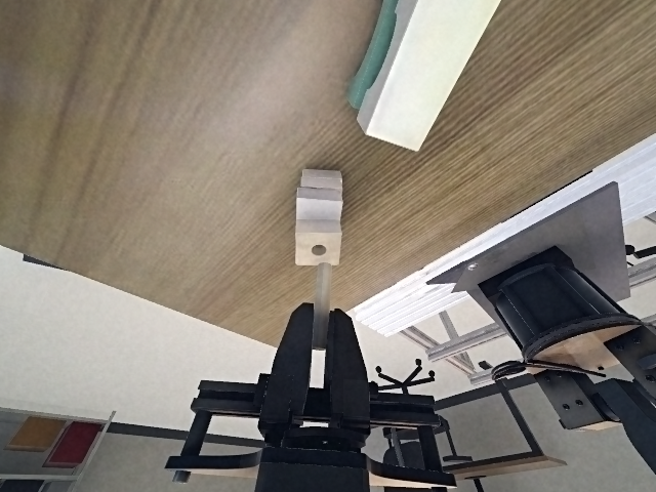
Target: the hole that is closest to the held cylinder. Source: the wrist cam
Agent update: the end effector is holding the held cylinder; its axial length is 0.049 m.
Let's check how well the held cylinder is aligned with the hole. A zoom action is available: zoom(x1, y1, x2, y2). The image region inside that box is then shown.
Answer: zoom(270, 230, 380, 340)
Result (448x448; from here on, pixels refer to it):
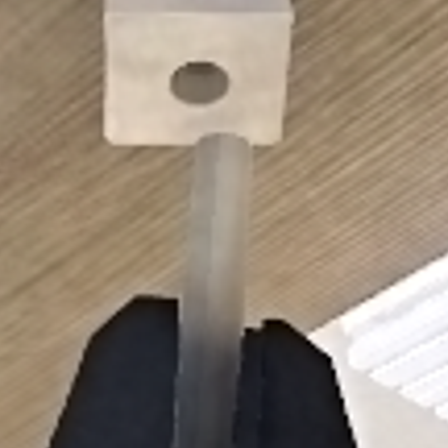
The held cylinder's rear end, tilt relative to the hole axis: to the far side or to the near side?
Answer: far side
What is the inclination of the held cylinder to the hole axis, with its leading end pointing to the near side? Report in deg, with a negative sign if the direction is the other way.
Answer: 16
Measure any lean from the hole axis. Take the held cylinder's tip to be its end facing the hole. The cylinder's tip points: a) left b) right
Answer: b
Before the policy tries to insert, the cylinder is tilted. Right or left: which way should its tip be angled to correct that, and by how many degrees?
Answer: Left, 7 degrees
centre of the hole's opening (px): (199, 84)
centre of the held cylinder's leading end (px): (224, 145)
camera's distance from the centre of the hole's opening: 16.0 cm
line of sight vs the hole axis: 42°
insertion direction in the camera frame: [-0.06, -0.66, 0.75]
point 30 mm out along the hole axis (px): (206, 226)
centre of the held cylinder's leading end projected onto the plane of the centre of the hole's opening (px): (220, 88)
